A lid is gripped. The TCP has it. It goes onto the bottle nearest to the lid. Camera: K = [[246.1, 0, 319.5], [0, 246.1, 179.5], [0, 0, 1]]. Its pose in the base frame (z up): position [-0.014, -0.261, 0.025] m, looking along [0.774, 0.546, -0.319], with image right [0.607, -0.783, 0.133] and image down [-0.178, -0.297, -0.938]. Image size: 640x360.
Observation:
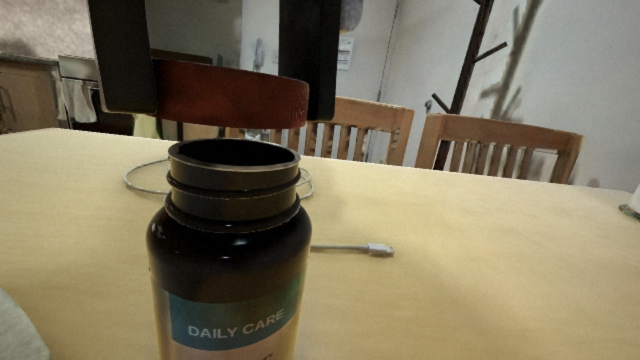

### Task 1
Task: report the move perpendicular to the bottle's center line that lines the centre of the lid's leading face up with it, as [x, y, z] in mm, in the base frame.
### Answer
[1.9, -1.8, 0.0]
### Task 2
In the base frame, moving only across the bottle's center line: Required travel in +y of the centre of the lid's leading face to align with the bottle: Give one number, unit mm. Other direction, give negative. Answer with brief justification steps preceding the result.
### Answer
Move right ≈ 2.6 mm, along [0.82, -0.57, 0.00]
Move away from the camera ≈ -0.4 mm, along [0.57, 0.82, 0.00]
y: 2.6 × -0.57 + -0.4 × 0.82 = -1.8 mm
Final answer: -1.8
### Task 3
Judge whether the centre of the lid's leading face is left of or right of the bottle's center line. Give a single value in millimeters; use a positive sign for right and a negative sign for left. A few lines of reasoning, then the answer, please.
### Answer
Lower end at (230, 115), bottle at (239, 149)
Gap along the axis ≈ 9.2 mm
Pushed straight on, it lands at (229, 148)
Its miss has a component of 9.8 px left
Scale that way ≈ 3.74 px/mm
Offset = 9.8 / 3.74 = 2.6 mm
Final answer: -2.6
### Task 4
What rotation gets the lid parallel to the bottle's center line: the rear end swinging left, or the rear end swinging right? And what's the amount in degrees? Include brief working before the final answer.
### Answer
Lower end at (230, 115)
10 mm back along its center line: (230, 75)
If it were straight, that would be at (231, 76)
The difference has a component of 0.3 px left
At about 4.18 px/mm, that's 0.3 / 4.18 = 0.1 mm
Its rear end leans asin(0.1 / 10) = 1° that way, so its lower end points right
Final answer: Right, 1°
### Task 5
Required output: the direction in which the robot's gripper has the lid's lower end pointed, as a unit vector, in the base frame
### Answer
[0.01, 0.00, -1.00]
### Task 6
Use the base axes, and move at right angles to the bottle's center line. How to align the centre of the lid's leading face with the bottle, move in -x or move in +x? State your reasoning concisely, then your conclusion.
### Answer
Move right ≈ 2.6 mm, along [0.82, -0.57, 0.00]
Move away from the camera ≈ -0.4 mm, along [0.57, 0.82, 0.00]
x: 2.6 × 0.82 + -0.4 × 0.57 = 1.9 mm
Final answer: +x
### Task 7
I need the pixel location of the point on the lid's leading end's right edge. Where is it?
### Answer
(303, 122)
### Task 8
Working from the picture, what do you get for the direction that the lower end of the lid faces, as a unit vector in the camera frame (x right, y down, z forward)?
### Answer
[-0.13, 0.94, 0.32]
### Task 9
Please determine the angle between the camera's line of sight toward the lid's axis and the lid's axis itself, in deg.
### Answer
84°
